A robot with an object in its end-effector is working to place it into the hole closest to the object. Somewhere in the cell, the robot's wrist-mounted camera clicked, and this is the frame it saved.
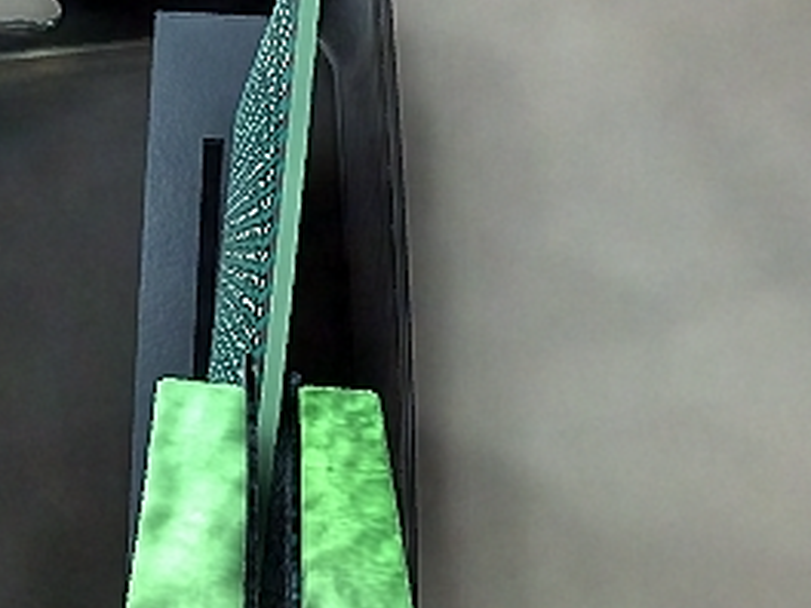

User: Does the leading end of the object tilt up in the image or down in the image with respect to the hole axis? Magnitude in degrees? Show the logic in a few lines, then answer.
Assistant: Leading end at [219, 309]
50 mm back along its center line: [230, 329]
If it were straight, that would be at [235, 325]
The difference has a component of 4.2 px down in the image
At about 6.53 px/mm, that's 4.2 / 6.53 = 0.6 mm
Its rear end leans asin(0.6 / 50) = 1° that way, so its leading end points up in the image
Answer: 1 degree up
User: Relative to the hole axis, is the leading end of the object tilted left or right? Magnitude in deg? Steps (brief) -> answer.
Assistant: Leading end at [219, 309]
50 mm back along its center line: [230, 329]
If it were straight, that would be at [235, 325]
The difference has a component of 5.1 px left
At about 6.62 px/mm, that's 5.1 / 6.62 = 0.8 mm
Its rear end leans asin(0.8 / 50) = 1° that way, so its leading end points right
Answer: 1 degree right
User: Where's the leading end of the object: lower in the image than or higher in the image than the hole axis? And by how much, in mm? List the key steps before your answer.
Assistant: Leading end at [219, 309], hole at [205, 338]
Gap along the axis ≈ 1.3 mm
Pushed straight in, it lands at [219, 309]
Its miss has a component of 29.8 px up in the image
Scale that way ≈ 4.84 px/mm
Offset = 29.8 / 4.84 = 6.2 mm
Answer: 6.2 mm higher
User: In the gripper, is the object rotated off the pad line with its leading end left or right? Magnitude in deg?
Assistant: 1 degree left
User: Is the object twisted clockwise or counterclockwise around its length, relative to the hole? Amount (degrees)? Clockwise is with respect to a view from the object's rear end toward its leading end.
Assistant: 3 degrees clockwise
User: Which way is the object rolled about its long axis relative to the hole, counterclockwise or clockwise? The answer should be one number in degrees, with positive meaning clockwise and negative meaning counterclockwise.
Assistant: 3
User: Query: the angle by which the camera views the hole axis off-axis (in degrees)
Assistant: 5
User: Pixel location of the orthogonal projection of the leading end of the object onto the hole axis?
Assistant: [205, 339]
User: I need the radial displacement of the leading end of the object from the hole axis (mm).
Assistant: 6.8
